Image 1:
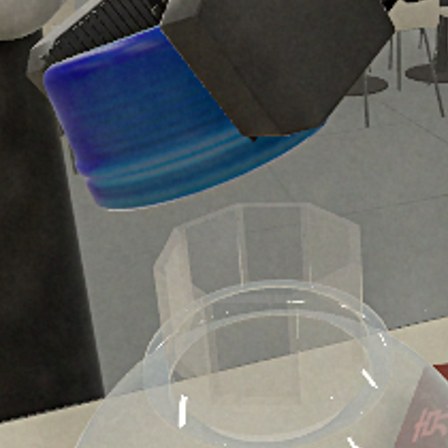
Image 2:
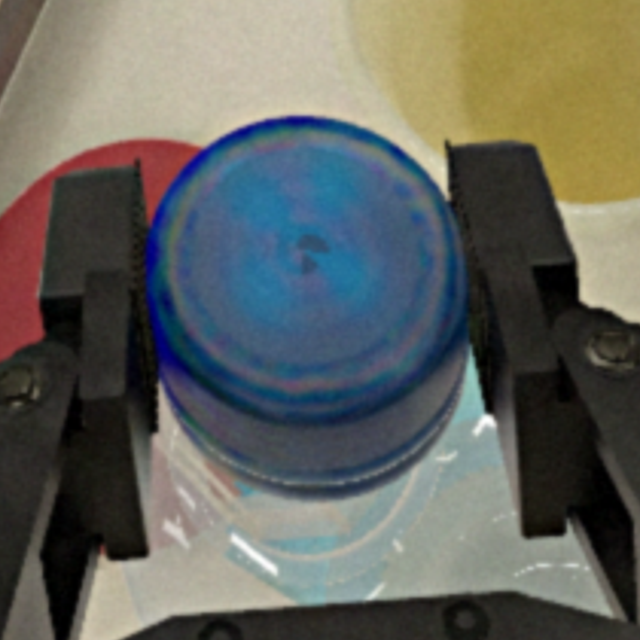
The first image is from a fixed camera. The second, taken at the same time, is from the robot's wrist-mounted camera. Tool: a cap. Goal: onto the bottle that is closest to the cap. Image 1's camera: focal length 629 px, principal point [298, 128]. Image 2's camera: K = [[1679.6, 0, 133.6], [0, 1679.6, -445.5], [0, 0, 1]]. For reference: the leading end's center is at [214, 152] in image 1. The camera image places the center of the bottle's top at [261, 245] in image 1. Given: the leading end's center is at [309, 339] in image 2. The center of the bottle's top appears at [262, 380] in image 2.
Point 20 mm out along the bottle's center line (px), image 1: [249, 88]
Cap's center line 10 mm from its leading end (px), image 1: [185, 79]
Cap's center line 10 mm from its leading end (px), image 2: [306, 288]
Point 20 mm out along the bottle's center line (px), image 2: [204, 322]
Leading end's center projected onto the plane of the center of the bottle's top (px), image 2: [335, 369]
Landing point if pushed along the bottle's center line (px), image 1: [221, 225]
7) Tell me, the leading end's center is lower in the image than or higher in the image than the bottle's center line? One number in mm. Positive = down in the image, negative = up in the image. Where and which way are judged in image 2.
-0.3
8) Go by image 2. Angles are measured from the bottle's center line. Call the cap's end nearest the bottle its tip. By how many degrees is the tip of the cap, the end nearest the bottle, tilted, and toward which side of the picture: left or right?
14° to the left
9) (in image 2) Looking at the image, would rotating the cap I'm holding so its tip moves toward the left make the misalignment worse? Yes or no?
Yes
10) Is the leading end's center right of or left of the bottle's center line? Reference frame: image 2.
Right
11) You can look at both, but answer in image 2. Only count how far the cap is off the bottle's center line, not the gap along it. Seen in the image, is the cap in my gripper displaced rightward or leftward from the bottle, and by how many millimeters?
Rightward, 8.0 mm
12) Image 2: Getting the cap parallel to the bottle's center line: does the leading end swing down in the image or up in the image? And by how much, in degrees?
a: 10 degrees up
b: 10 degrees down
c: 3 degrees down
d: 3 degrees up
a
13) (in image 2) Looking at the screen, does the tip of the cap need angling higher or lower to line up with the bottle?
Higher
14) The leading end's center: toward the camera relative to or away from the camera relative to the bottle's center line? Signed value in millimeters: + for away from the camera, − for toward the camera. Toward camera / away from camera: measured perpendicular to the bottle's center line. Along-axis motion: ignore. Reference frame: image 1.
+6.4
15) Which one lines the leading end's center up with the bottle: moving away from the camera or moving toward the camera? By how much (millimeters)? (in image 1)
6.4 mm toward
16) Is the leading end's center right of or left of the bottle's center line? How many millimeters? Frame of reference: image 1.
4.8 mm left
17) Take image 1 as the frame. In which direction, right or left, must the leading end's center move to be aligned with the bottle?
Right
